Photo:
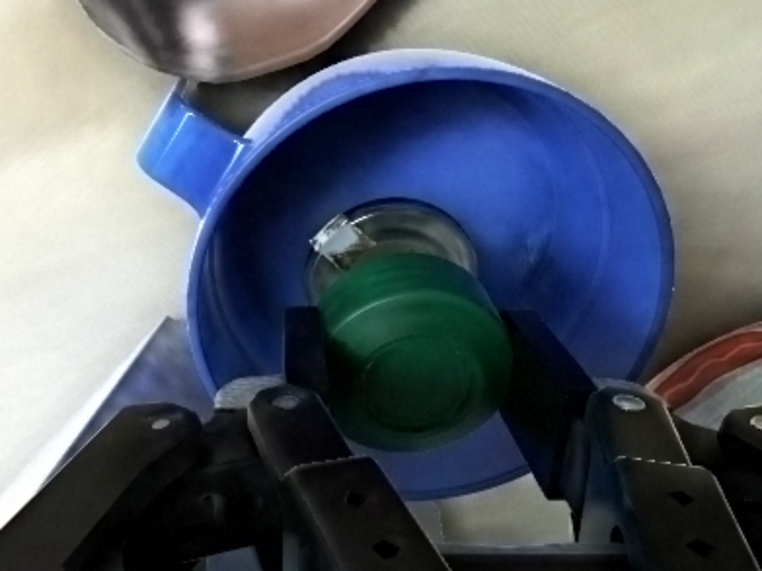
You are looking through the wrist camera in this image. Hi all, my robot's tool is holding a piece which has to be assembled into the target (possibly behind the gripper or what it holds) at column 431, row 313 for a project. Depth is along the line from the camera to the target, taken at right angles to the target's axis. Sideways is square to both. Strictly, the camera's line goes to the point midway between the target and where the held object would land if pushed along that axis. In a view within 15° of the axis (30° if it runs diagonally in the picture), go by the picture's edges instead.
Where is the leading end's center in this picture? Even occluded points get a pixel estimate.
(401, 332)
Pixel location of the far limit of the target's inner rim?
(495, 481)
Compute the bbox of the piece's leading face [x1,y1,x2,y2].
[309, 252, 493, 403]
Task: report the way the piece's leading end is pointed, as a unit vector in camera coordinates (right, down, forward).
[-0.03, -0.49, 0.87]
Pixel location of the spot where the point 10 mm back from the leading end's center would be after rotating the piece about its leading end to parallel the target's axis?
(409, 356)
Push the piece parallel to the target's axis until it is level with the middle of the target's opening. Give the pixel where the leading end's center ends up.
(399, 325)
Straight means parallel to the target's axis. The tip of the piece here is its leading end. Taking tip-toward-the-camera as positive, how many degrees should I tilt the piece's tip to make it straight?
-4 degrees
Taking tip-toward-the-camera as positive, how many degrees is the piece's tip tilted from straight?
4 degrees
